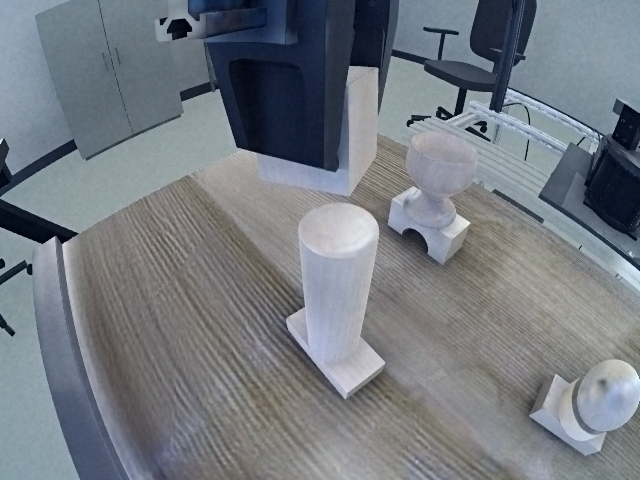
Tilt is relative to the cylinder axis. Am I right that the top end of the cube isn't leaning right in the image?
Yes
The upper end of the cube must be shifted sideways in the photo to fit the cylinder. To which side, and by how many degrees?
Right, 2°
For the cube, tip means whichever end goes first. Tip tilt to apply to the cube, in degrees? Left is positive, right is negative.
+2°
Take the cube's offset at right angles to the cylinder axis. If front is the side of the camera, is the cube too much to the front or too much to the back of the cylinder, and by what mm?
Too much to the back, 4 mm.
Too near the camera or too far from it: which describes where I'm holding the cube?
Too far from it.
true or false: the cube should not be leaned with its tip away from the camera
false
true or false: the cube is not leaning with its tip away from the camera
true
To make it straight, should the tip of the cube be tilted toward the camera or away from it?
The tip should be tilted 5° away from the camera.
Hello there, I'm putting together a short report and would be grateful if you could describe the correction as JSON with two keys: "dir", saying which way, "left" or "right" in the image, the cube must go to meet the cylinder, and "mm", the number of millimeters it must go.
{"dir": "right", "mm": 6}
